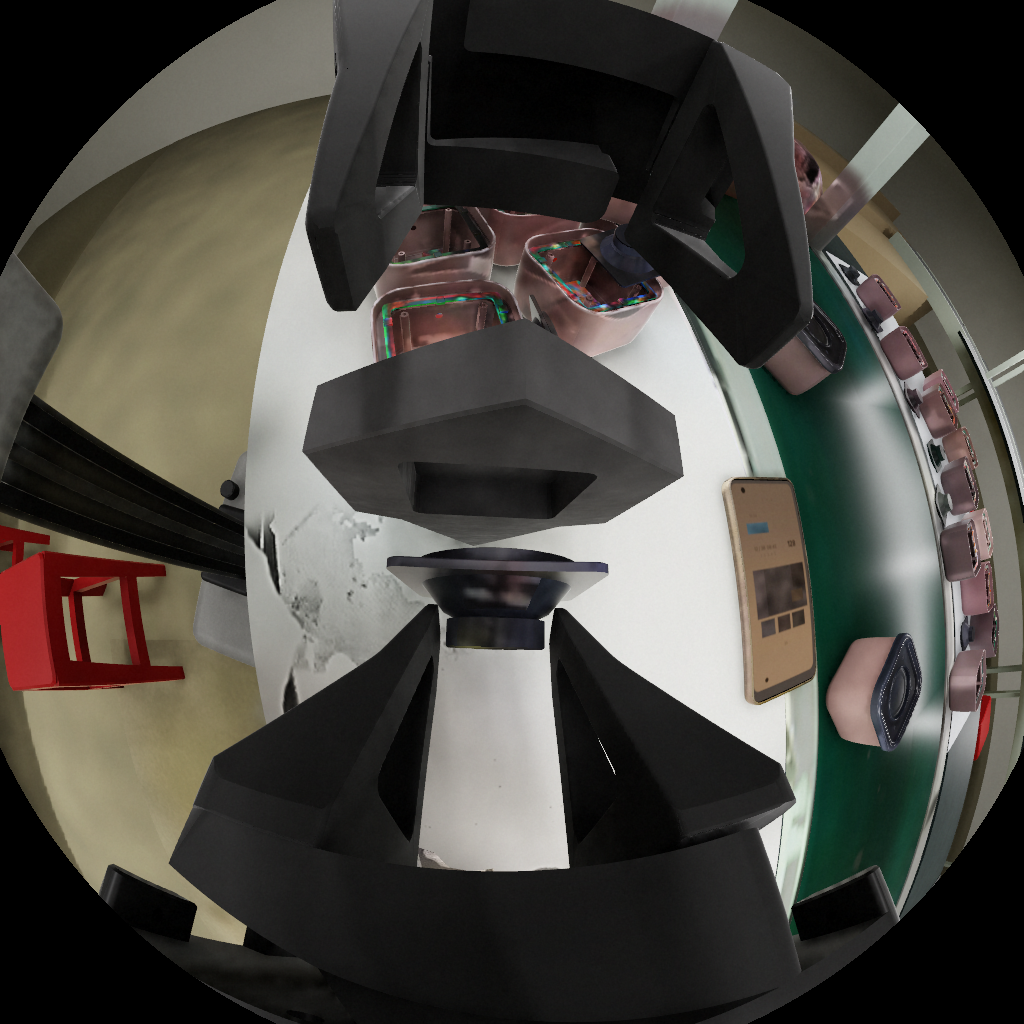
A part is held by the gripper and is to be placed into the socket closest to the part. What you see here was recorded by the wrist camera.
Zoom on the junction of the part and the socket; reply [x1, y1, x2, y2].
[280, 290, 760, 770]
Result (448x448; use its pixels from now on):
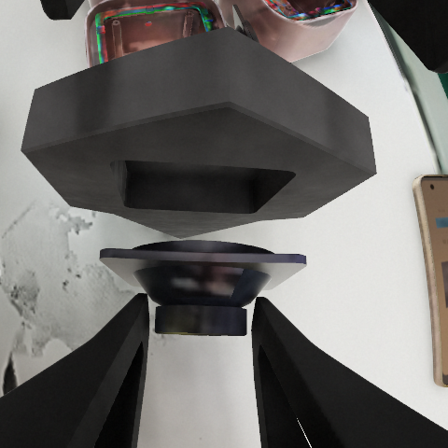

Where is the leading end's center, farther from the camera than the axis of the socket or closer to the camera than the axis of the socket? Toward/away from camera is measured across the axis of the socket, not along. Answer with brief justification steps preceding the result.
Leading end at (202, 256), socket at (196, 192)
Gap along the axis ≈ 22.4 mm
Pushed straight in, it lands at (204, 188)
Its miss has a component of 4.7 px closer to the camera
Scale that way ≈ 0.88 px/mm
Offset = 4.7 / 0.88 = 5.3 mm
Final answer: Closer

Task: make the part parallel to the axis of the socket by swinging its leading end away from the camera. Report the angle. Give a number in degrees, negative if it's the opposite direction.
-6

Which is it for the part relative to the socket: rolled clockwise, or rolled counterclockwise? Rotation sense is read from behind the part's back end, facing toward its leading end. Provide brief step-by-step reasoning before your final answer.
Across its leading end, its midline runs from (128, 253) to (276, 258)
Matched to the socket, that would run from (127, 251) to (274, 259)
So it's rolled about 6° counterclockwise
Final answer: Counterclockwise

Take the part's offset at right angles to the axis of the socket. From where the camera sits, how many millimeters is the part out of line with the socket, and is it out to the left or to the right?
2.4 mm, to the right

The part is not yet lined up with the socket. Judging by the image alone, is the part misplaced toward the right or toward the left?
Toward the right

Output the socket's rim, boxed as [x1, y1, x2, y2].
[107, 159, 300, 214]

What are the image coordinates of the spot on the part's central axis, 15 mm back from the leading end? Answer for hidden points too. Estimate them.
(201, 304)

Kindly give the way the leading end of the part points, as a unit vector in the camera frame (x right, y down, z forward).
[0.02, -0.94, 0.35]

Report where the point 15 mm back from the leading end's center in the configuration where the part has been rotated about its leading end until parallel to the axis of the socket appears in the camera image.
(201, 304)
